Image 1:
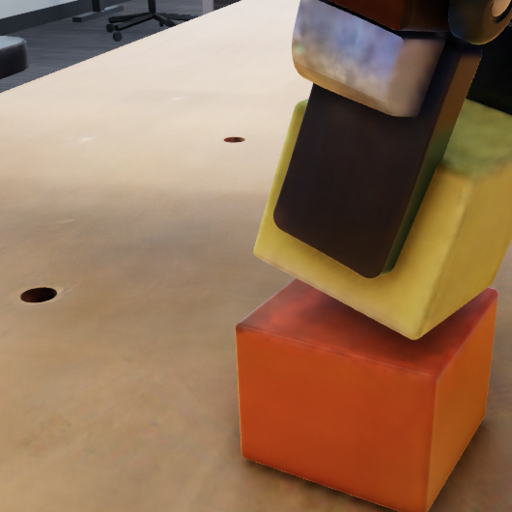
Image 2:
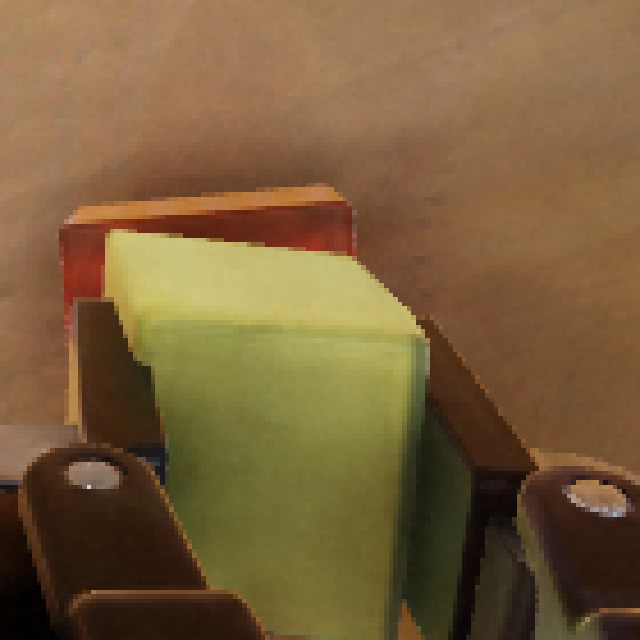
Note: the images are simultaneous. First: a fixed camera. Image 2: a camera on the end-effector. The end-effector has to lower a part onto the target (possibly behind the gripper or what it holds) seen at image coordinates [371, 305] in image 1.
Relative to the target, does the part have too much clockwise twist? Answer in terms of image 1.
Yes.

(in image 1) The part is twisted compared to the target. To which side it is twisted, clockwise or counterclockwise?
Clockwise

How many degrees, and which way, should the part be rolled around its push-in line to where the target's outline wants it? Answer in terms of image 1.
9° counterclockwise.

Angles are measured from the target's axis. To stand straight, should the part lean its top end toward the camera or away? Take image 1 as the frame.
away

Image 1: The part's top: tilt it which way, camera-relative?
Away from the camera.

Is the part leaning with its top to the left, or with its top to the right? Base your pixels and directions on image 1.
Top to the right
